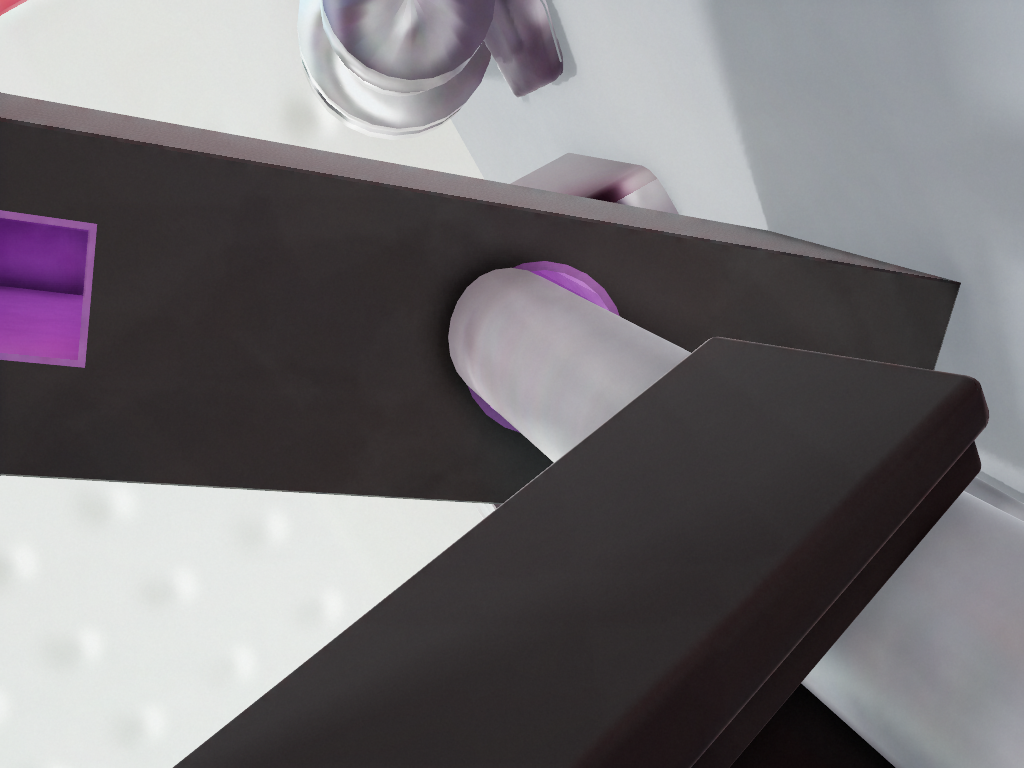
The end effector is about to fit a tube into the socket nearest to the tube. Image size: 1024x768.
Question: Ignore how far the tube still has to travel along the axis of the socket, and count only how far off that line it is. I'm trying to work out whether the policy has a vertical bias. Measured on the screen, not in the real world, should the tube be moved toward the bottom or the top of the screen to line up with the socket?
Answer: Bottom
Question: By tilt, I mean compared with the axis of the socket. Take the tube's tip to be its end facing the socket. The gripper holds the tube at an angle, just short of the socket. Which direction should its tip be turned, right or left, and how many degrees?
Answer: Right, 4 degrees
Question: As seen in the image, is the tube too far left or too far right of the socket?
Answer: Too far left
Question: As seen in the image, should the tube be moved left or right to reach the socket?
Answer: Right
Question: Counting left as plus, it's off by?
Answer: 7 mm
